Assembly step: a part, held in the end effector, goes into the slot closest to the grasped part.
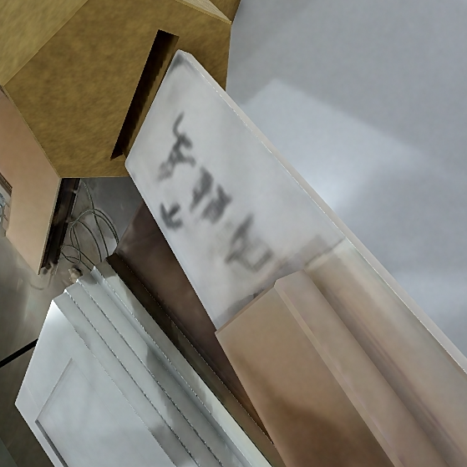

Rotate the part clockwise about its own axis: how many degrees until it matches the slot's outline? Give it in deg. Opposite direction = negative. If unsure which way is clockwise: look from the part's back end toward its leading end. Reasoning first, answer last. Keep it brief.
Across its leading end, its midline runs from [128, 163] to [183, 49]
Matched to the slot, that would run from [131, 163] to [180, 48]
So it's rolled about 3° clockwise
Answer: -3

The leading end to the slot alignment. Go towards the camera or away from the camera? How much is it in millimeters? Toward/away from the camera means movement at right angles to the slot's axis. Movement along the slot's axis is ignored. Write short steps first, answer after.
Leading end at [152, 113], slot at [140, 105]
Gap along the axis ≈ 2.9 mm
Pushed straight in, it lands at [150, 109]
Its miss has a component of 7.8 px away from the camera
Scale that way ≈ 1.83 px/mm
Offset = 7.8 / 1.83 = 4.3 mm
Answer: Towards, 4.3 mm

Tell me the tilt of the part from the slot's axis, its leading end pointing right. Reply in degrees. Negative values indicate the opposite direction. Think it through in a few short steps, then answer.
Leading end at [152, 113]
50 mm back along its center line: [211, 199]
If it were straight, that would be at [209, 200]
The difference has a component of 1.9 px right
At about 2.79 px/mm, that's 1.9 / 2.79 = 0.7 mm
Its back end leans asin(0.7 / 50) = 1° that way, so its leading end points left
Answer: -1

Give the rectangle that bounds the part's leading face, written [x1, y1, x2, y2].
[123, 47, 188, 163]

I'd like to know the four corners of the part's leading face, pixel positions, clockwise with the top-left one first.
[177, 47], [188, 51], [133, 163], [123, 163]

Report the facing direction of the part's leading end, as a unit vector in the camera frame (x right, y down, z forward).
[-0.50, -0.74, 0.44]
